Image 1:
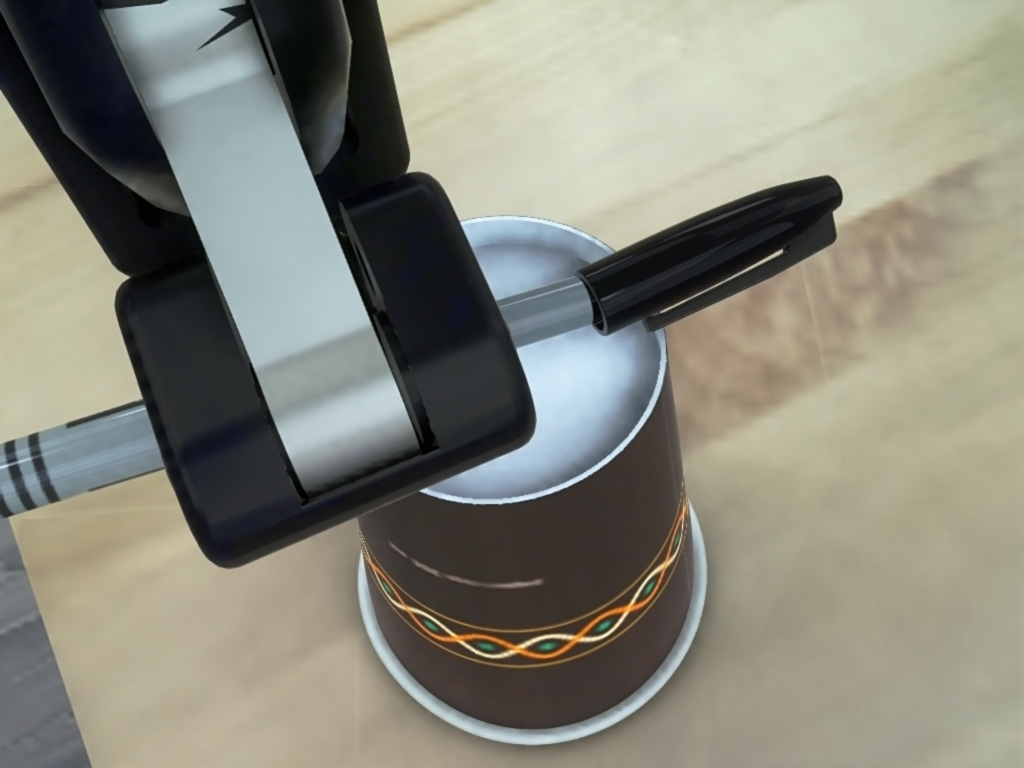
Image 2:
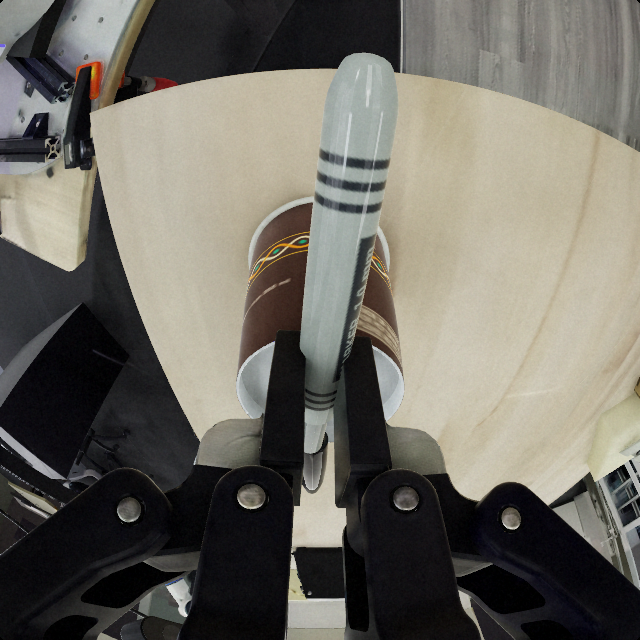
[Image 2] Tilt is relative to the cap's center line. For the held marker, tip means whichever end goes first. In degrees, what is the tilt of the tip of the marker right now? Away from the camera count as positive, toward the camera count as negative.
+7°

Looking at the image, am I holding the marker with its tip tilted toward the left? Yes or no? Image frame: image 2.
Yes

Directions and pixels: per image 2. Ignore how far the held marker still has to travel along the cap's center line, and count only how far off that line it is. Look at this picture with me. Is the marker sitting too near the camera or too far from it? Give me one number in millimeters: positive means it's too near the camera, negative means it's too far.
+3.1 mm

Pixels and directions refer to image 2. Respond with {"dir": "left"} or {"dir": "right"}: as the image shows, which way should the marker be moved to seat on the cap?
{"dir": "right"}

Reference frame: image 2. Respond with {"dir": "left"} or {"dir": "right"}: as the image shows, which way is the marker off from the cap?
{"dir": "left"}

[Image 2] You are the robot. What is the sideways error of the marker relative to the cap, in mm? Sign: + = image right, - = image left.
-0.7 mm
